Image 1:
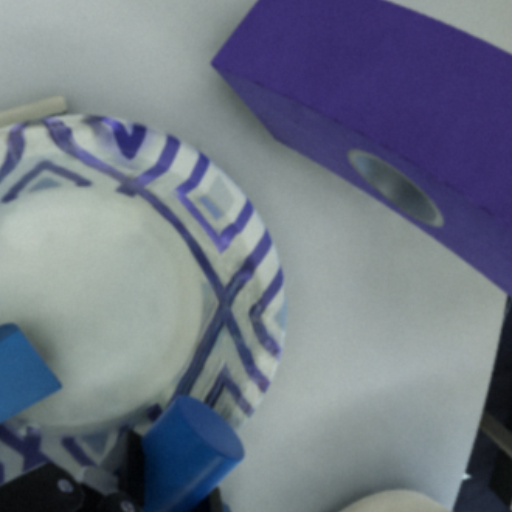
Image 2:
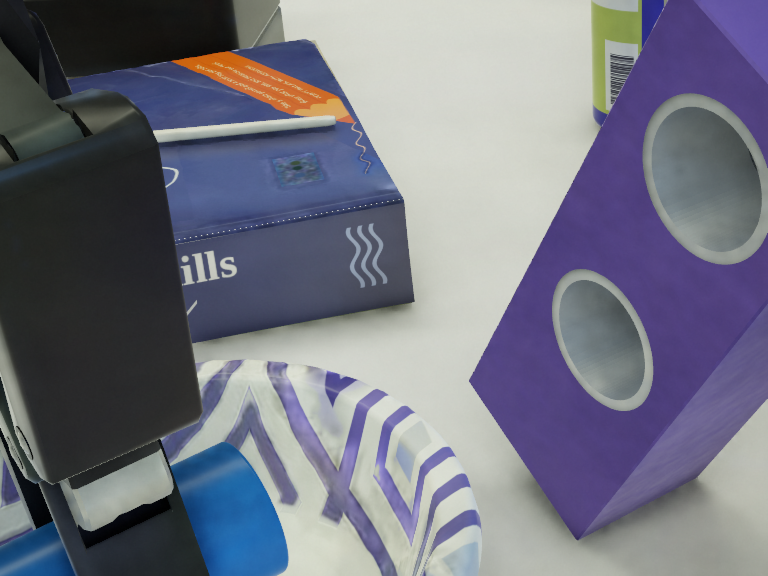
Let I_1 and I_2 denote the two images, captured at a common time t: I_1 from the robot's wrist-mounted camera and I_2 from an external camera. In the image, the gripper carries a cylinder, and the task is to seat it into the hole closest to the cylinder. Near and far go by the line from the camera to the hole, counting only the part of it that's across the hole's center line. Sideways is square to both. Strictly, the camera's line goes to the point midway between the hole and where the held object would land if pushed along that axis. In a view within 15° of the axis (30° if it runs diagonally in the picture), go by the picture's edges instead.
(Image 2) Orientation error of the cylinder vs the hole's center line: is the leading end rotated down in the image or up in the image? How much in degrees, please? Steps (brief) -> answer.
Leading end at (254, 505)
10 mm back along its center line: (210, 528)
If it were straight, that would be at (209, 525)
The difference has a component of 2.3 px down in the image
At about 5.06 px/mm, that's 2.3 / 5.06 = 0.5 mm
Its back end leans asin(0.5 / 10) = 3° that way, so its leading end points up in the image
So: up, 3 degrees
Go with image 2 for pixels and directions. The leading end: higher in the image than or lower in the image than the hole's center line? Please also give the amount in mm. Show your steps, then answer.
Leading end at (254, 505), hole at (600, 340)
Gap along the axis ≈ 93.0 mm
Pushed straight in, it lands at (603, 348)
Its miss has a component of 8.5 px down in the image
Scale that way ≈ 4.31 px/mm
Offset = 8.5 / 4.31 = 2.0 mm
So: lower, 2.0 mm
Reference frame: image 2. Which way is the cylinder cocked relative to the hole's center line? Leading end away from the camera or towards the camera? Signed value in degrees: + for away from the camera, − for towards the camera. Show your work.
Leading end at (254, 505)
10 mm back along its center line: (210, 528)
If it were straight, that would be at (209, 525)
The difference has a component of 0.9 px away from the camera
At about 1.42 px/mm, that's 0.9 / 1.42 = 0.6 mm
Its back end leans asin(0.6 / 10) = 3° that way, so its leading end points towards the camera
So: -3
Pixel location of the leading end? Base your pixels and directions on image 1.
(212, 426)
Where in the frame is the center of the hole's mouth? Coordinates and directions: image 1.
(395, 188)
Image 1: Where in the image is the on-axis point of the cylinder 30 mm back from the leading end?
(154, 486)
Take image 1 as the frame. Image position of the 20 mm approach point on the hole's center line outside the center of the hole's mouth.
(357, 240)
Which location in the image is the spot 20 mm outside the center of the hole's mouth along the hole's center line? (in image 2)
(533, 370)
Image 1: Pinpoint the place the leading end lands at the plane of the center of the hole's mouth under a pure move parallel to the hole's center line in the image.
(394, 189)
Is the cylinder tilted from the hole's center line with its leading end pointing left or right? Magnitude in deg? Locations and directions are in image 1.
right, 4 degrees
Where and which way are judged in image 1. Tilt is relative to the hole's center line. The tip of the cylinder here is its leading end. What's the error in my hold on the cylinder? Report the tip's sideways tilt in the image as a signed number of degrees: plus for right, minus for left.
4°
